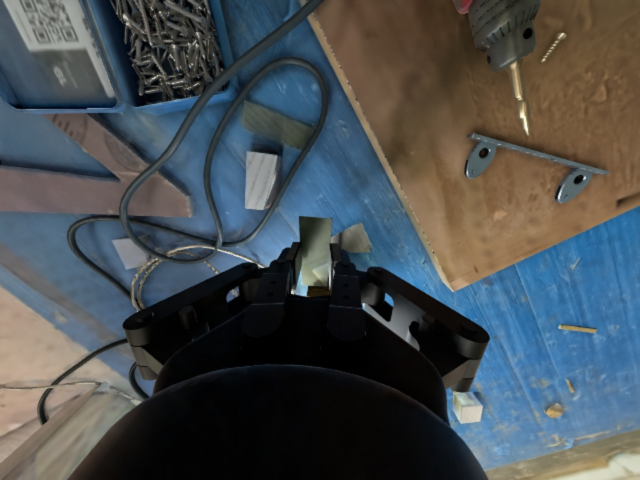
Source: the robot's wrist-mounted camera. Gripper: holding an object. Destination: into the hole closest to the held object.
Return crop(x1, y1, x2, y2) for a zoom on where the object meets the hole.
crop(260, 170, 390, 300)
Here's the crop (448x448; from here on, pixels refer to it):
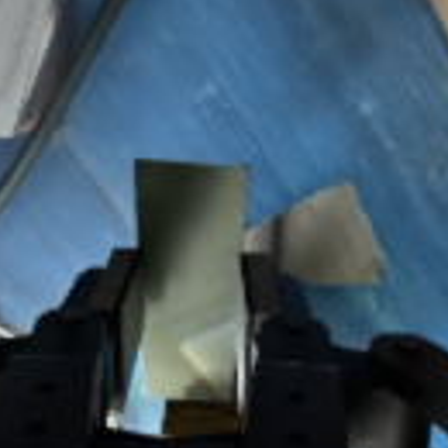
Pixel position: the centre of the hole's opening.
(229, 413)
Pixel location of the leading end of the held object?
(187, 399)
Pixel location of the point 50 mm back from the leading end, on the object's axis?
(190, 242)
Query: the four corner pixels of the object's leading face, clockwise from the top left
(144, 395), (230, 401), (230, 404), (143, 398)
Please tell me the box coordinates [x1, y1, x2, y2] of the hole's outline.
[181, 409, 277, 417]
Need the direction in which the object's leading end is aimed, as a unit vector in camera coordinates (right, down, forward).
[-0.03, 0.85, 0.52]
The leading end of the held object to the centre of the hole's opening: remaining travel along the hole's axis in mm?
2 mm
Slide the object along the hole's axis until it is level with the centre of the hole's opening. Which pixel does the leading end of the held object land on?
(187, 407)
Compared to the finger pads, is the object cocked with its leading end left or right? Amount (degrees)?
0°
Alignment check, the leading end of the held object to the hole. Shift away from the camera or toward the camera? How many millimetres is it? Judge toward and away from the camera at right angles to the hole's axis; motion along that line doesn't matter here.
Toward, 2 mm
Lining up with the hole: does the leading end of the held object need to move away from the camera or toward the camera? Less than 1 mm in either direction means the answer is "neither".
Toward
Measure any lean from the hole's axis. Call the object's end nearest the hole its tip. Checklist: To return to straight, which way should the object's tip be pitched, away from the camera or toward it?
The tip should be pitched 12° toward the camera.
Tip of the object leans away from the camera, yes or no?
Yes
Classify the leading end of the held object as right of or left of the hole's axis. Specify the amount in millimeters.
Left, 11 mm
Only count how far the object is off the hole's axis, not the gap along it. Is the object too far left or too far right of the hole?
left
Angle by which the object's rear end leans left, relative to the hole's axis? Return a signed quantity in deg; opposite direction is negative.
-1
